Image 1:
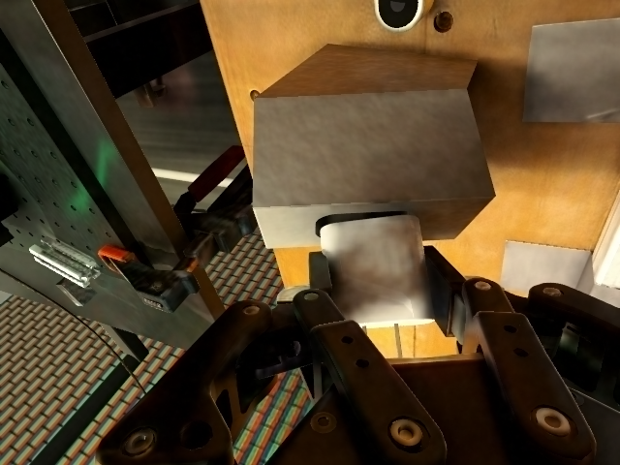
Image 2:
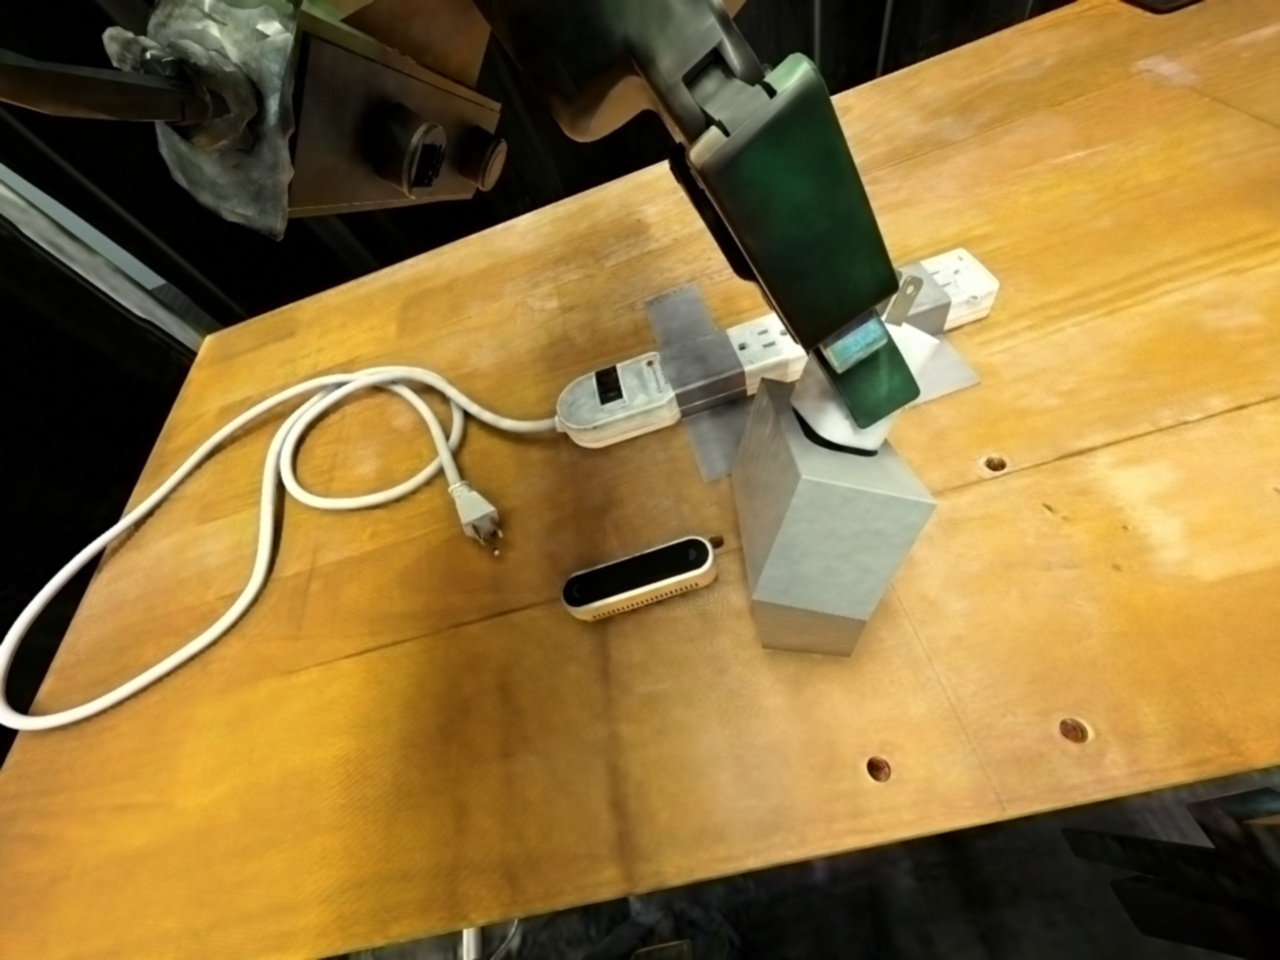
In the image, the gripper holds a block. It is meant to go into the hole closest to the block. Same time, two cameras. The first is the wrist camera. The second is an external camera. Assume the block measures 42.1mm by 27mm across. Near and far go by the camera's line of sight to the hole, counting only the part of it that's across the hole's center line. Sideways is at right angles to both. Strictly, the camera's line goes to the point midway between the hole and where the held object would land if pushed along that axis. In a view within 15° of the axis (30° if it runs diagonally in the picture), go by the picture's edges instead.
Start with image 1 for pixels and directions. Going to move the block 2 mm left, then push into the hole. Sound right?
Not yet. Tilt the block's tail end 4° to the near side, pivoting on its leading end. Twist it 10° clockwise, as seen from its tail end. Then make that move, and slide it straight in.
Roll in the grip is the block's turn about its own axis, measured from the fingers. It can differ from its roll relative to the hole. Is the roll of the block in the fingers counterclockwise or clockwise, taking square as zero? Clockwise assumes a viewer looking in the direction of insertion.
Counterclockwise
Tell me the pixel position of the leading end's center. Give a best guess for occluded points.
(368, 228)
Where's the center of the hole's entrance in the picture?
(363, 226)
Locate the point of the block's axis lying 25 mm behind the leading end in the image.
(375, 285)
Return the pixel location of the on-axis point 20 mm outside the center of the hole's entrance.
(368, 269)
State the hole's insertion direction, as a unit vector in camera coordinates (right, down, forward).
[-0.05, -0.92, 0.39]
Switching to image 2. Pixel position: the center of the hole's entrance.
(832, 428)
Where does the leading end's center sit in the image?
(831, 422)
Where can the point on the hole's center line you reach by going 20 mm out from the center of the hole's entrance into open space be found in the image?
(852, 380)
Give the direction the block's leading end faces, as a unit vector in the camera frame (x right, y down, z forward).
[-0.24, 0.83, 0.51]
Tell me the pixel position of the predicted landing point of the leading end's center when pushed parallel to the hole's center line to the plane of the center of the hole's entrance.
(830, 425)
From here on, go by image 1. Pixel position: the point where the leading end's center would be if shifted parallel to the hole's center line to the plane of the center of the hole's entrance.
(368, 225)
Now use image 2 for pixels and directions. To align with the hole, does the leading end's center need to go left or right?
Right
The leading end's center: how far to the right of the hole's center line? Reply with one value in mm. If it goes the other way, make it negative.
-1
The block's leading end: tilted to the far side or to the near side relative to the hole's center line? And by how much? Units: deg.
2° to the near side
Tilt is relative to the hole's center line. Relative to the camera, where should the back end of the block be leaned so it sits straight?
Toward the camera
